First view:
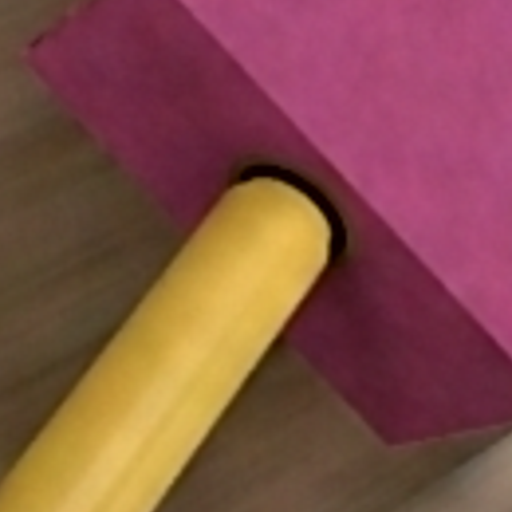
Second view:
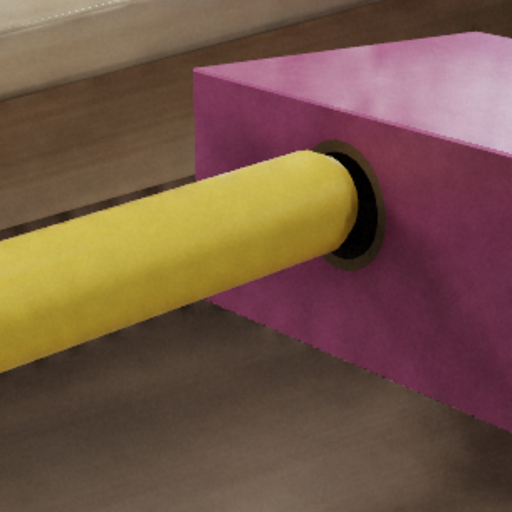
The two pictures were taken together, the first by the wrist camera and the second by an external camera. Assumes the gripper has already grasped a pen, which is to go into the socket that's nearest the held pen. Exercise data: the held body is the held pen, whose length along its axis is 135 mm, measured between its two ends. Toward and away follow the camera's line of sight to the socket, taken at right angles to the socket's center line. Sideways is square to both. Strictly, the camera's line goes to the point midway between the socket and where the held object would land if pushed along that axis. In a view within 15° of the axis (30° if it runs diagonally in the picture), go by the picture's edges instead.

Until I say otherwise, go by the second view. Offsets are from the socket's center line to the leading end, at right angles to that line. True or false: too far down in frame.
False
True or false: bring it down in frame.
True
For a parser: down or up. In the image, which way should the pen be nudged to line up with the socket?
down
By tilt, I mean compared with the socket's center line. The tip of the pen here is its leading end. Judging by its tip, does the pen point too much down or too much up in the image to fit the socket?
up
